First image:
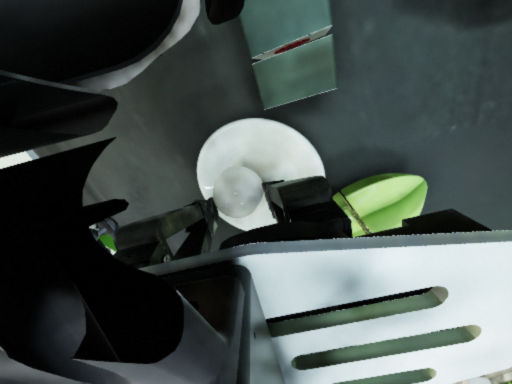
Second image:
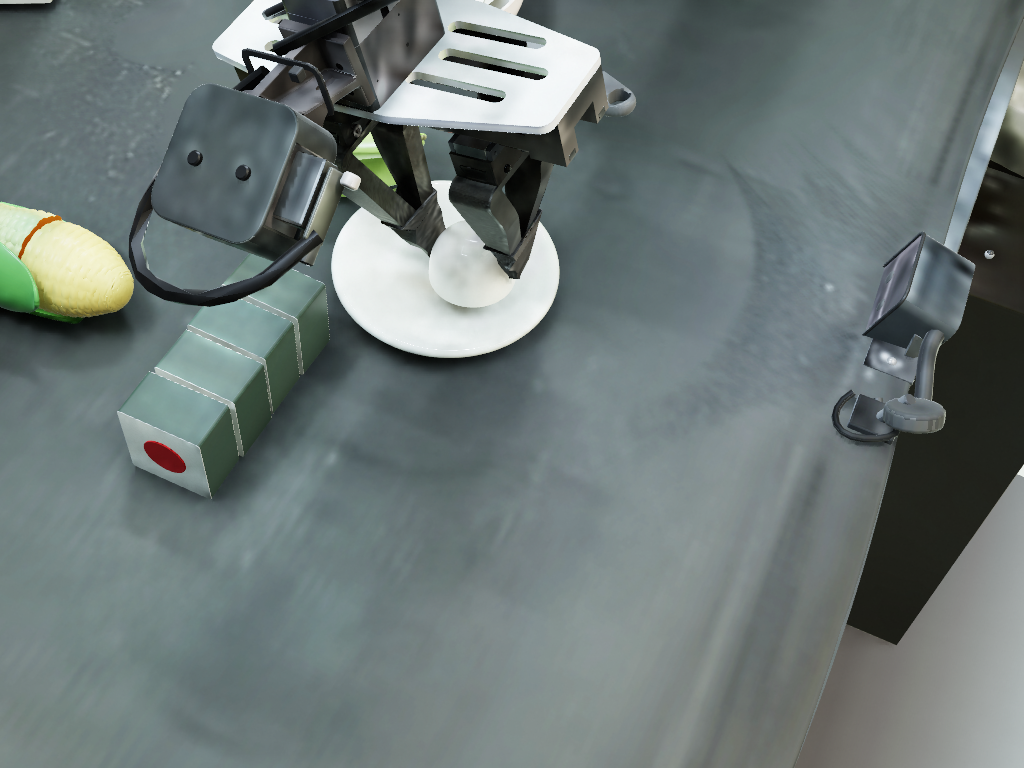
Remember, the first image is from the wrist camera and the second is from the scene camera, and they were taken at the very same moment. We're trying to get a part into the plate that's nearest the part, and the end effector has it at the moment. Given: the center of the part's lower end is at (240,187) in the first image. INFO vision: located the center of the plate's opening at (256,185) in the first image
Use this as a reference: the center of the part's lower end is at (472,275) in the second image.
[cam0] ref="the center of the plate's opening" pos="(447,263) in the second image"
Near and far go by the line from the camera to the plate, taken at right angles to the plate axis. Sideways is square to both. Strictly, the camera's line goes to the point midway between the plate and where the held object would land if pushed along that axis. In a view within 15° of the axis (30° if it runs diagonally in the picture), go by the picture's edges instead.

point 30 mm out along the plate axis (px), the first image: (248,207)
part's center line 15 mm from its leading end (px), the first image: (235,198)
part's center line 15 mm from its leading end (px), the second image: (473,251)
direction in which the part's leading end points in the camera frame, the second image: [-0.04, 0.60, 0.80]
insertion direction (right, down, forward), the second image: [-0.06, 0.58, 0.81]
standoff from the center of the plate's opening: 1.5 mm
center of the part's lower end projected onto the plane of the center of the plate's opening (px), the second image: (472,277)
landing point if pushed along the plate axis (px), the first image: (240,186)
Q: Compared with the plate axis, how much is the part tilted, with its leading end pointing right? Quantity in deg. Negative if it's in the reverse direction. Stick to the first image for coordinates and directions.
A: -2
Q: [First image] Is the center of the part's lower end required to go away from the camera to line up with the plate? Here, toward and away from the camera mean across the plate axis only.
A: no
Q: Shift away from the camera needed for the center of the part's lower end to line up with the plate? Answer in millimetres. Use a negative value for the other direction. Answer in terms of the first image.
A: -7.5
